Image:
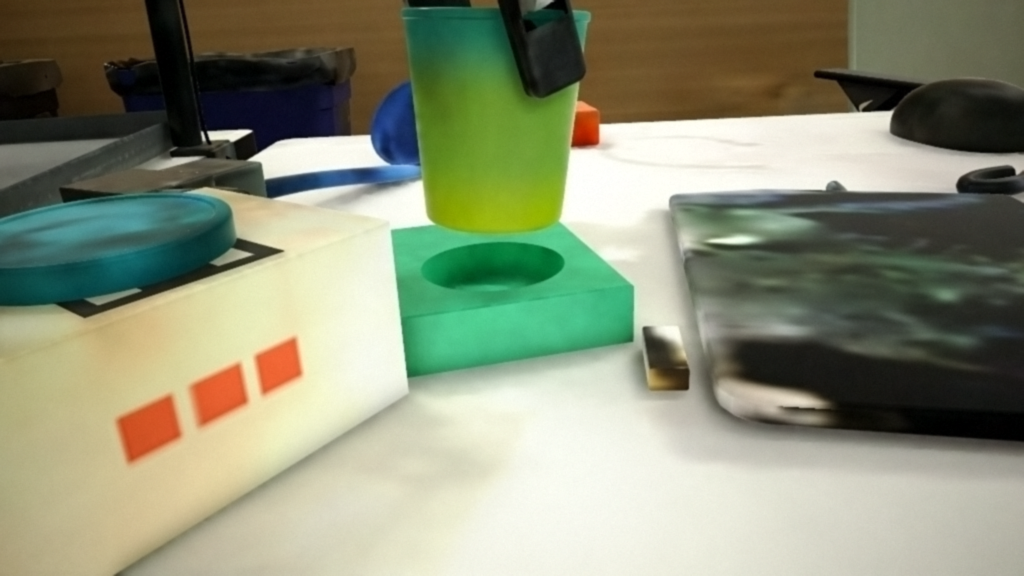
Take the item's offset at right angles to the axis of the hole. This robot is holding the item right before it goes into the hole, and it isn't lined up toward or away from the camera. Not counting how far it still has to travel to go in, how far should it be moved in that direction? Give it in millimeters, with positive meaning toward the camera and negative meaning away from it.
-7 mm
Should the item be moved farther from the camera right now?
Yes
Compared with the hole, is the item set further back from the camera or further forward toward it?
Further forward
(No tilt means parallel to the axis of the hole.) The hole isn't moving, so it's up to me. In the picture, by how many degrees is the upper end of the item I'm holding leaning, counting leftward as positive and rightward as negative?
-3.9°
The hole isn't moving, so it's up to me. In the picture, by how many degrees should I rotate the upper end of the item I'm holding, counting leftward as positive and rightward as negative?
3.9°
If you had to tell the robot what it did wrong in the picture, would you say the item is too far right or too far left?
I'd say it's too far right.
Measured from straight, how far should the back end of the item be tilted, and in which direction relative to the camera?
2.6°, toward the camera
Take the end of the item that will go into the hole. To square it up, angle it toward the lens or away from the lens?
Away from the lens
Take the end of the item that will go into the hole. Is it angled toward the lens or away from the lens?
Toward the lens
